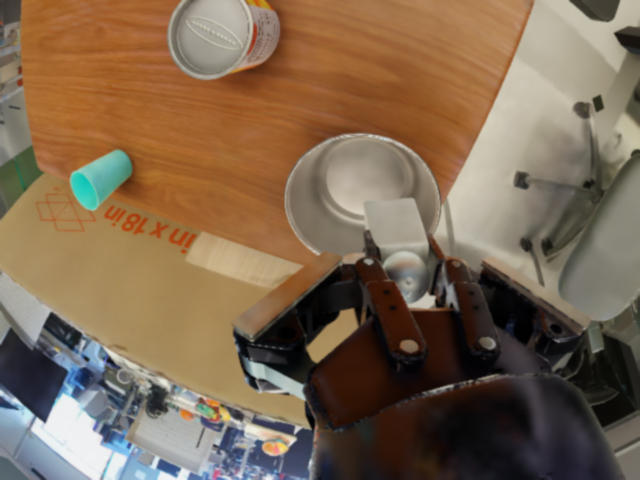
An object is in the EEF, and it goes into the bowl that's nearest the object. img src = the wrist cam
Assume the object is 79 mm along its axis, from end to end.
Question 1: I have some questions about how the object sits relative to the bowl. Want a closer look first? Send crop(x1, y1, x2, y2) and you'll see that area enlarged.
crop(240, 30, 610, 400)
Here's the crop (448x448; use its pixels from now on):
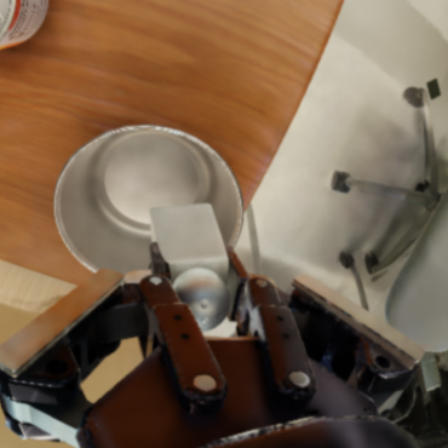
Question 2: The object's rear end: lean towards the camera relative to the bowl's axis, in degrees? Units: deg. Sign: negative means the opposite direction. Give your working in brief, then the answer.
Leading end at (181, 232)
50 mm back along its center line: (194, 280)
If it were straight, that would be at (181, 292)
The difference has a component of 11.7 px towards the camera
At about 1.59 px/mm, that's 11.7 / 1.59 = 7.4 mm
Its rear end leans asin(7.4 / 50) = 9° that way, so its leading end points away from the camera
=> 9
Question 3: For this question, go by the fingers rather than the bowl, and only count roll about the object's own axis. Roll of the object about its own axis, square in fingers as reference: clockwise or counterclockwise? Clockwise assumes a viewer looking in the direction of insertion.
Counterclockwise
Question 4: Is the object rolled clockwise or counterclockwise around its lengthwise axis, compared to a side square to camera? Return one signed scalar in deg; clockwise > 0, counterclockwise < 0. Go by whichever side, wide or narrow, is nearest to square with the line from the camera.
13
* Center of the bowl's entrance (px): (147, 219)
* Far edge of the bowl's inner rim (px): (144, 288)
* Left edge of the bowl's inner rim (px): (57, 215)
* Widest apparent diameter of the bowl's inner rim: 184 px
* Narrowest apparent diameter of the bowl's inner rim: 157 px
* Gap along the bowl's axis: 11.5 mm
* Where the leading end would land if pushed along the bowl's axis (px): (181, 222)
